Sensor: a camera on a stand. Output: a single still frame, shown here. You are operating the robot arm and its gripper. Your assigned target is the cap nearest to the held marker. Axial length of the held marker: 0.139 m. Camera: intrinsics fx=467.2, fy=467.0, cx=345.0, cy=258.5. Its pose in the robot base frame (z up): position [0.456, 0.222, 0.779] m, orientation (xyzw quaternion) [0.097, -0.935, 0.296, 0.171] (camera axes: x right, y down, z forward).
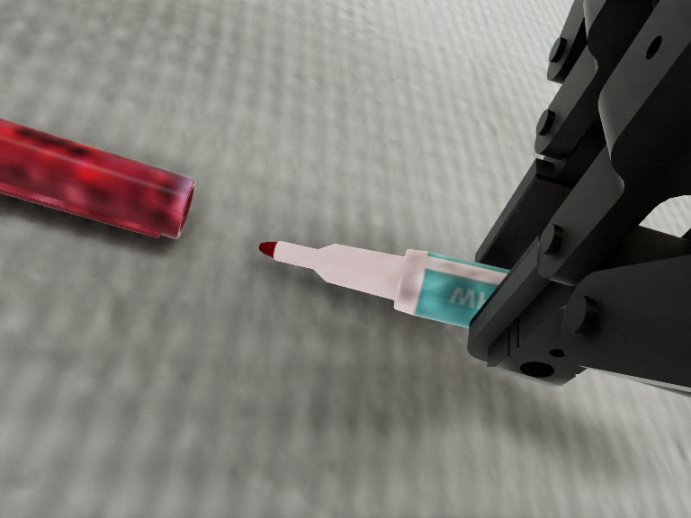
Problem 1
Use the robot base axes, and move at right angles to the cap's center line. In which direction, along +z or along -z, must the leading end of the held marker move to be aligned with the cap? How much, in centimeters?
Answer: 0.30 cm +z
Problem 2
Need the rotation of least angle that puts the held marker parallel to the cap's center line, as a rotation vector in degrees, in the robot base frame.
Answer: [0, -19, 9]
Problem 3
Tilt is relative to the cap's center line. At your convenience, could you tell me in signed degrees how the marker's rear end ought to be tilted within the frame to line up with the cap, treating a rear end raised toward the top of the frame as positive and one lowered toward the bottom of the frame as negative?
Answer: -4°
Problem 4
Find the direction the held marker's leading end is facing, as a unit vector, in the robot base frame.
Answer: [0.93, -0.16, -0.33]
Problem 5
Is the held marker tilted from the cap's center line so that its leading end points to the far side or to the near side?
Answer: far side
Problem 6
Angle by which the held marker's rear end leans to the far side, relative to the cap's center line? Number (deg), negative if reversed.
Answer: -21
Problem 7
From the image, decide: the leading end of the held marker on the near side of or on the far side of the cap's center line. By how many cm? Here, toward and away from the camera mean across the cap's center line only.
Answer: Unclear from this view: probably between 0.20 cm to the near side and 1.10 cm to the far side. A closer look or another angle would help.
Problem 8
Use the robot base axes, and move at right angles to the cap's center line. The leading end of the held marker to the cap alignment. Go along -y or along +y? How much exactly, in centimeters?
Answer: 0.23 cm -y
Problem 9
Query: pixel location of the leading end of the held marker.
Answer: (260, 246)
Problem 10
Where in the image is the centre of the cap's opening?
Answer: (187, 209)
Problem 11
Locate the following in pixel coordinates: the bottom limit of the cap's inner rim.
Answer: (180, 232)
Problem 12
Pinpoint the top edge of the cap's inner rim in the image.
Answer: (194, 186)
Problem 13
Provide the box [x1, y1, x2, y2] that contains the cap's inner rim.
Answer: [179, 186, 194, 231]
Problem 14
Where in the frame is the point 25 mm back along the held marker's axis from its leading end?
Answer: (354, 268)
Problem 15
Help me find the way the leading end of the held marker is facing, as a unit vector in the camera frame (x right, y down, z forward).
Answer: [-0.97, -0.22, 0.10]
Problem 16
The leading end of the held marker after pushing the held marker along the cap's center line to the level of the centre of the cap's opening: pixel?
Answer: (183, 223)
